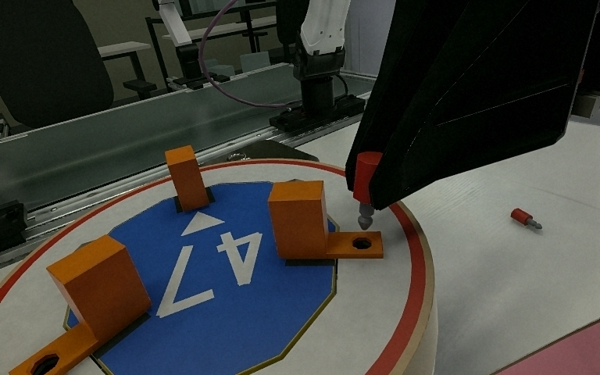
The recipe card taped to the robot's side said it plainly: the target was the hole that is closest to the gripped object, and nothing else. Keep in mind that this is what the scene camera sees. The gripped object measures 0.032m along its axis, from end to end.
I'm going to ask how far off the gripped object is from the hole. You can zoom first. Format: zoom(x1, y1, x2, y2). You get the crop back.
zoom(310, 140, 440, 270)
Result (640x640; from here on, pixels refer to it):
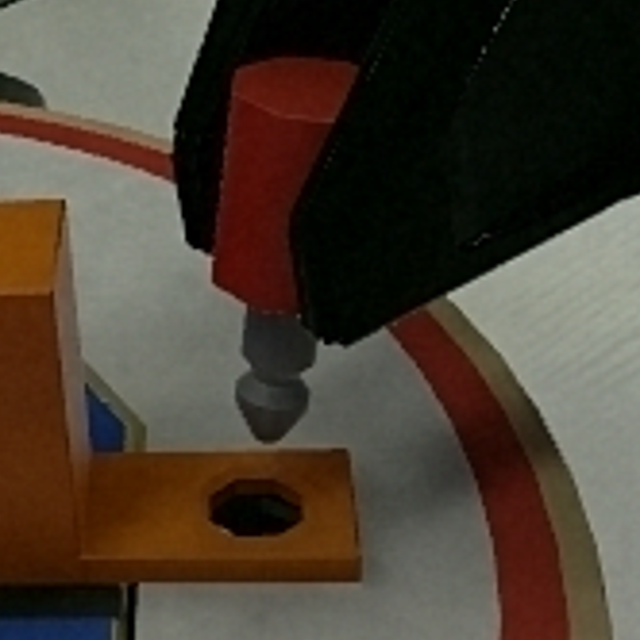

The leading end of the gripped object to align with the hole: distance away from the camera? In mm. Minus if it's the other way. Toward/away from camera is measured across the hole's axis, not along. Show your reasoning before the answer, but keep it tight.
Lower end at (266, 437), hole at (255, 499)
Gap along the axis ≈ 4.5 mm
Pushed straight in, it lands at (268, 480)
Its miss has a component of 19.7 px away from the camera
Scale that way ≈ 7.58 px/mm
Offset = 19.7 / 7.58 = 2.6 mm
So: -2.6

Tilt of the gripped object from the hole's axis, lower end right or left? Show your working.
Lower end at (266, 437)
30 mm back along its center line: (313, 105)
If it were straight, that would be at (253, 113)
The difference has a component of 60.1 px right
At about 13.75 px/mm, that's 60.1 / 13.75 = 4.4 mm
Its back end leans asin(4.4 / 30) = 8° that way, so its lower end points left
So: left

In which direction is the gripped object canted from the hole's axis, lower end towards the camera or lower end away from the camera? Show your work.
If it were straight, the gripped object would be seen about 53° from end-on
It's seen about 56° from end-on
Its back end leans 56 - 53 = 3° away from the camera, so its lower end points towards the camera
So: towards

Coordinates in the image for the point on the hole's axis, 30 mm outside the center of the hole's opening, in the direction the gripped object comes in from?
(241, 183)

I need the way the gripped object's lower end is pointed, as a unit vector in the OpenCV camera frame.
[-0.03, 0.88, 0.47]

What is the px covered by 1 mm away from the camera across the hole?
7.7
